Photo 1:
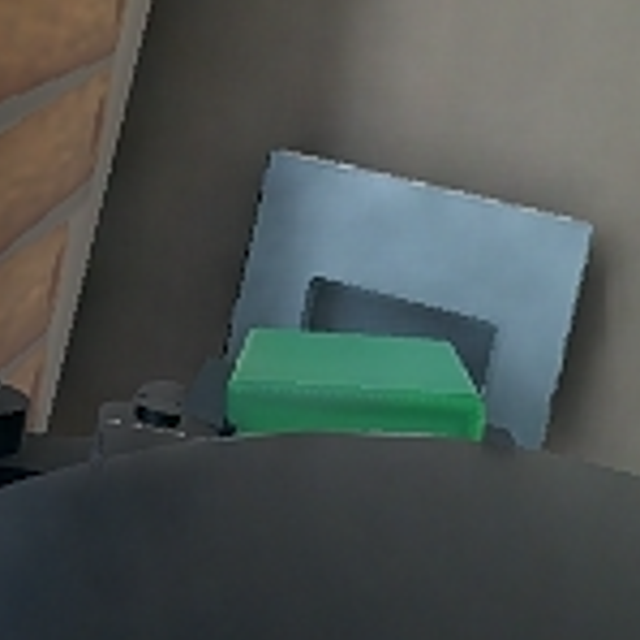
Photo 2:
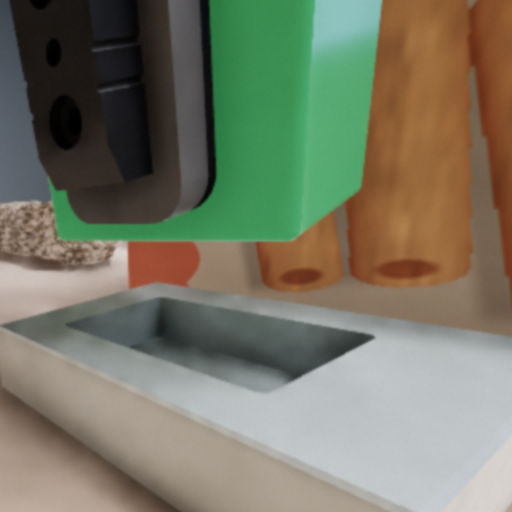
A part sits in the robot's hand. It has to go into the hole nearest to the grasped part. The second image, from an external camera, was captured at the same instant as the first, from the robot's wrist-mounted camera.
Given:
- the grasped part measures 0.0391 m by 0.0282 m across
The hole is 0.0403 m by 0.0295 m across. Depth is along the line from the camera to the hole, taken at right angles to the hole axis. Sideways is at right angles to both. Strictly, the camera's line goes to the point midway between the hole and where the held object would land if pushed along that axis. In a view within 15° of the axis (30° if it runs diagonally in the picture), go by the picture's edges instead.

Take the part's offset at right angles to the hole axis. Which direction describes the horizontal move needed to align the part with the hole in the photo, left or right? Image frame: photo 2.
Right
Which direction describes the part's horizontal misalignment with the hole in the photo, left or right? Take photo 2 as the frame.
Left
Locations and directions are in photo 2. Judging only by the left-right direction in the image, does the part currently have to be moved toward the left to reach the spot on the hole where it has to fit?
No
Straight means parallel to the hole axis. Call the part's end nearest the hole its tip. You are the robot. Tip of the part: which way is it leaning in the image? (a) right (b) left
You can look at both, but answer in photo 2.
a
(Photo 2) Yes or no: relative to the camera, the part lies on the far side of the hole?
Yes
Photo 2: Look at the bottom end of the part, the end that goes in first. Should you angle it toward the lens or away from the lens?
toward
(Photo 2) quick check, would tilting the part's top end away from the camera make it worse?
no
